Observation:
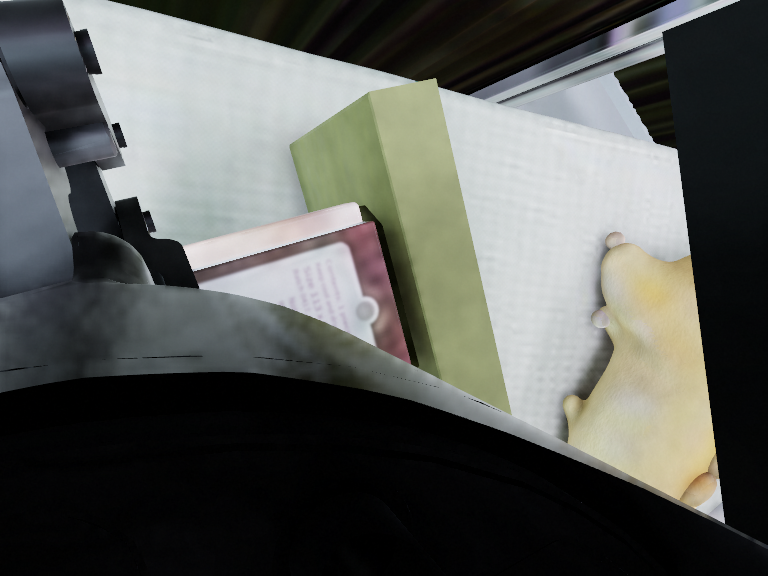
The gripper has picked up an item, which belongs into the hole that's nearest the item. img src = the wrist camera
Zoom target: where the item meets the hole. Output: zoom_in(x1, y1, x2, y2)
zoom_in(230, 90, 610, 470)
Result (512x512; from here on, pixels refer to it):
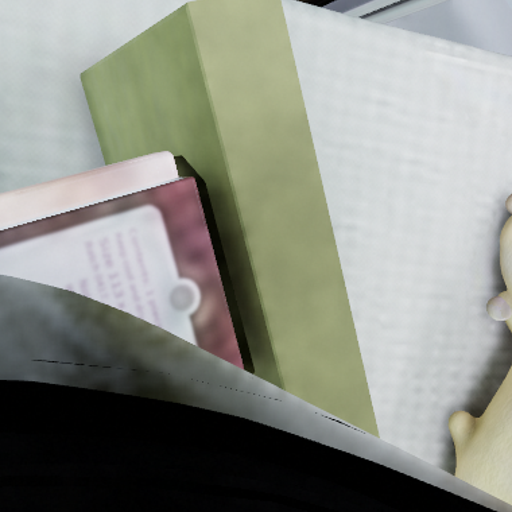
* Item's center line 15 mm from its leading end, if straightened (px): (154, 296)
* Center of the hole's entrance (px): (213, 275)
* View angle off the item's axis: 68°
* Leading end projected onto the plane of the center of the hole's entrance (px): (230, 268)
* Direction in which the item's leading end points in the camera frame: [0.87, -0.31, 0.38]

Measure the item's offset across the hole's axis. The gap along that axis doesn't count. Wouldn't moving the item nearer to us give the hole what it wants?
No

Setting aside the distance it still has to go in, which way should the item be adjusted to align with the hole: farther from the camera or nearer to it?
Farther
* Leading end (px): (205, 277)
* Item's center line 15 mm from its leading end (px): (154, 296)
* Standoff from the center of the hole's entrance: 0.0077 m
